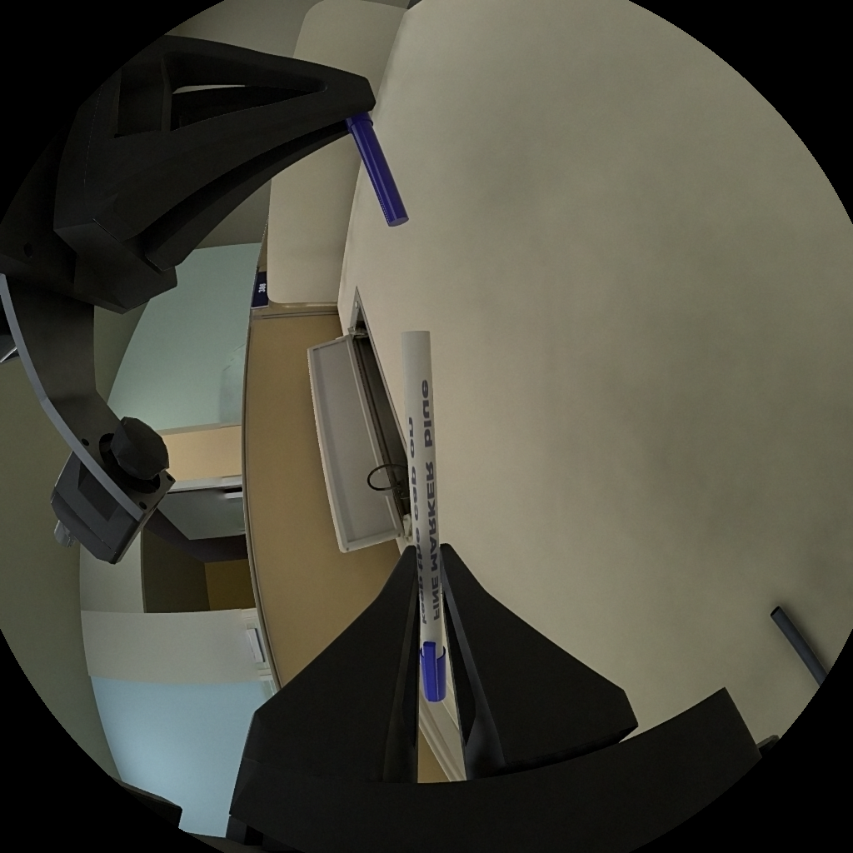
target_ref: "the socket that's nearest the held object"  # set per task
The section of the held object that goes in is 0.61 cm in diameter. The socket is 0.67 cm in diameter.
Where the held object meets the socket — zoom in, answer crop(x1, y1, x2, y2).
crop(280, 90, 560, 370)
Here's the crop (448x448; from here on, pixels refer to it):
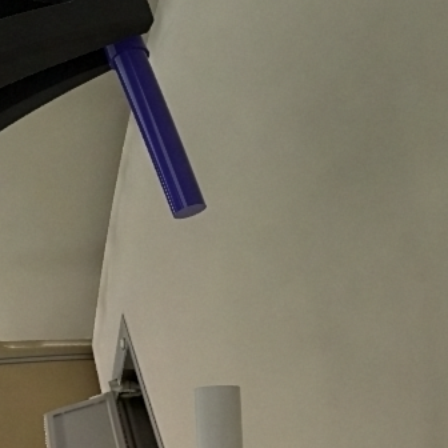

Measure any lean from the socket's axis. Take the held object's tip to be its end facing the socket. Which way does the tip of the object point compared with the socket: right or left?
Right

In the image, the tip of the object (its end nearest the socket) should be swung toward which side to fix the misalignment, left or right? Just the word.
left

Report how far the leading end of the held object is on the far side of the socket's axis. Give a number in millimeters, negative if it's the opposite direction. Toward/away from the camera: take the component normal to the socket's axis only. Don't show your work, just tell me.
-6.0

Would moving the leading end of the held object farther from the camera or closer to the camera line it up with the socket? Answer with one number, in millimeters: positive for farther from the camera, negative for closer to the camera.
6.0

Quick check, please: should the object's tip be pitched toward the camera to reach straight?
Yes

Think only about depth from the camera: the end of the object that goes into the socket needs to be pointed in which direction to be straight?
Toward the camera
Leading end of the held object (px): (190, 211)
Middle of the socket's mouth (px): (217, 388)
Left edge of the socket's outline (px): (197, 389)
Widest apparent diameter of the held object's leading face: 35 px
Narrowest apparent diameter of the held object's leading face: 10 px
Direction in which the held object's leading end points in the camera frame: [0.32, 0.90, 0.29]
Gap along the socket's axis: 31.4 mm
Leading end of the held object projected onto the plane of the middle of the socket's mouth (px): (197, 385)
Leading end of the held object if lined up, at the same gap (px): (209, 224)
